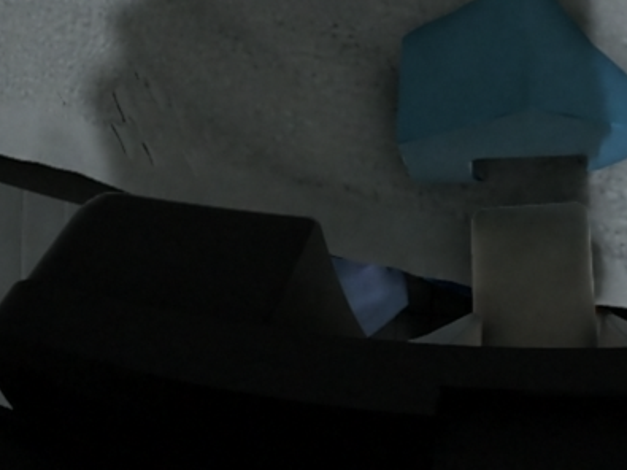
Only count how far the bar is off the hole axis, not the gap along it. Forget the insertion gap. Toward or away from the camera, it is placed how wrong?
Too much toward the camera
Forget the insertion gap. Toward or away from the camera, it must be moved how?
Away from the camera
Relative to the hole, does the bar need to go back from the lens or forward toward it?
Back from the lens, 3.3 mm.
